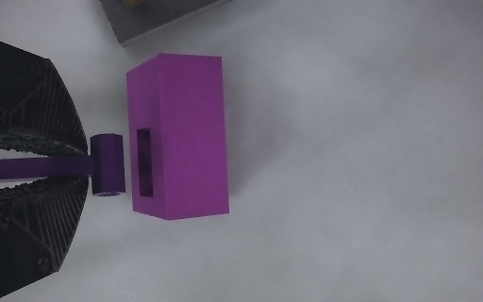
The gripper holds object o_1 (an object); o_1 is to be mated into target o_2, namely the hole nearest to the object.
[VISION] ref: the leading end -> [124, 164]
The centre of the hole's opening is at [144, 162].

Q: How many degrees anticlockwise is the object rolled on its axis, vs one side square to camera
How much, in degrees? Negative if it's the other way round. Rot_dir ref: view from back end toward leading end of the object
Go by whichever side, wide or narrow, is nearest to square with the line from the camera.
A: +11
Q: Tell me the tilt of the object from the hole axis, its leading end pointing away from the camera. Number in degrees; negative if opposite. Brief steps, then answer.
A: If it were straight, the object would be seen about 74° from end-on
It's seen about 88° from end-on
Its back end leans 88 - 74 = 14° further from the camera, so its leading end points nearer to the camera
So: -14
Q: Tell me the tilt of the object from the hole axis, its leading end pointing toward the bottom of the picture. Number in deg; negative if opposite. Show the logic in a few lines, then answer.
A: Leading end at [124, 164]
30 mm back along its center line: [46, 168]
If it were straight, that would be at [47, 169]
The difference has a component of 0.4 px toward the top of the picture
At about 2.55 px/mm, that's 0.4 / 2.55 = 0.2 mm
Its back end leans asin(0.2 / 30) = 0° that way
So: 0
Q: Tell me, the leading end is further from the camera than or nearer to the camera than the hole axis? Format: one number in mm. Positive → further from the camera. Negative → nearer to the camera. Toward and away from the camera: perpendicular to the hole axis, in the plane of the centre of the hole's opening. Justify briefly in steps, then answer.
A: Leading end at [124, 164], hole at [144, 162]
Gap along the axis ≈ 8.5 mm
Pushed straight in, it lands at [143, 163]
Its miss has a component of 0.8 px further from the camera
Scale that way ≈ 0.75 px/mm
Offset = 0.8 / 0.75 = 1.1 mm
So: +1.1
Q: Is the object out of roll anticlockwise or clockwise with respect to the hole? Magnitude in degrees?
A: 11° anticlockwise
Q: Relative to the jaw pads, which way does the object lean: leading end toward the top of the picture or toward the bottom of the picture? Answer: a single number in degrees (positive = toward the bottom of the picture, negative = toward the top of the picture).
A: 0
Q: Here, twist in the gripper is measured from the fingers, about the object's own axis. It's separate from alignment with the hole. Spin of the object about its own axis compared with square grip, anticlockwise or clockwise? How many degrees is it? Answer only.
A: 11° anticlockwise
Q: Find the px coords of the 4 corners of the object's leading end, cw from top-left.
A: [122, 134], [125, 192], [125, 194], [122, 139]
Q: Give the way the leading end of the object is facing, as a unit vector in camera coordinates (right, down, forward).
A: [0.96, -0.04, 0.26]
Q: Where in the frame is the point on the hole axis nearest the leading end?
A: [124, 163]
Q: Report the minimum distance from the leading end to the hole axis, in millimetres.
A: 1.2
